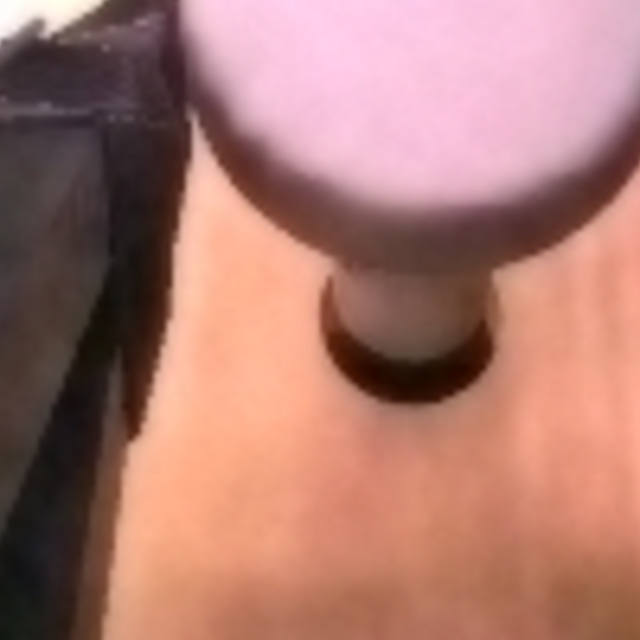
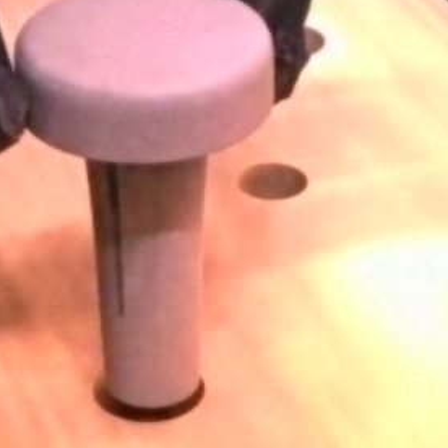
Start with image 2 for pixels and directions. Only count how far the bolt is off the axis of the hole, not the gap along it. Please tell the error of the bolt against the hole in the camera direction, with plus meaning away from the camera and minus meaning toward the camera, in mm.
-1.6 mm

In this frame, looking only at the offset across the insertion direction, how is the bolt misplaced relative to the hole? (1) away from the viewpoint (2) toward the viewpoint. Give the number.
2

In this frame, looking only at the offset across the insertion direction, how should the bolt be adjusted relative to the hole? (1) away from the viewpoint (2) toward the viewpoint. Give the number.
1

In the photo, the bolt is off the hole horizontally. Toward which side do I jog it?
The left side

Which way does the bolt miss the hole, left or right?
right

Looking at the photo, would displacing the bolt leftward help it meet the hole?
Yes
